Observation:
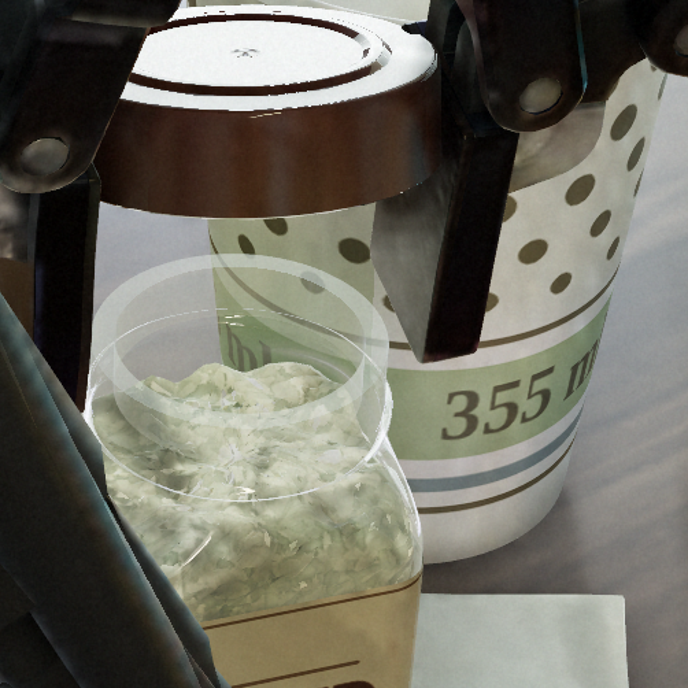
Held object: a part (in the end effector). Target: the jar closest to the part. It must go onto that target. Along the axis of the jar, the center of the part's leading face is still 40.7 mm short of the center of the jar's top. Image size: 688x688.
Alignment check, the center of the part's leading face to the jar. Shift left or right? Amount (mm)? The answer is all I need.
0.1 mm right
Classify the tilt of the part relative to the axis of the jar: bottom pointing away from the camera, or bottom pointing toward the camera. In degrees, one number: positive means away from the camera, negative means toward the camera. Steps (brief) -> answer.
If it were straight, the part would be seen about 57° from end-on
It's seen about 72° from end-on
Its back end leans 72 - 57 = 15° away from the camera, so its bottom points toward the camera
=> -15
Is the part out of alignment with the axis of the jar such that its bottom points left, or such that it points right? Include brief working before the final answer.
Bottom at [247, 157]
10 mm back along its center line: [245, 73]
If it were straight, that would be at [250, 83]
The difference has a component of 5.9 px left
At about 8.86 px/mm, that's 5.9 / 8.86 = 0.7 mm
Its back end leans asin(0.7 / 10) = 4° that way, so its bottom points right
=> right
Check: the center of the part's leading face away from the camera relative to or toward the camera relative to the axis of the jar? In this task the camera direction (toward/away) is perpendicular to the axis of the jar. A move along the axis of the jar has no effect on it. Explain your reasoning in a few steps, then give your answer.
Bottom at [247, 157], jar at [240, 337]
Gap along the axis ≈ 40.7 mm
Pushed straight on, it lands at [235, 435]
Its miss has a component of 97.8 px toward the camera
Scale that way ≈ 4.81 px/mm
Offset = 97.8 / 4.81 = 20.3 mm
=> toward
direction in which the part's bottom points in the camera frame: [-0.02, 0.93, 0.37]
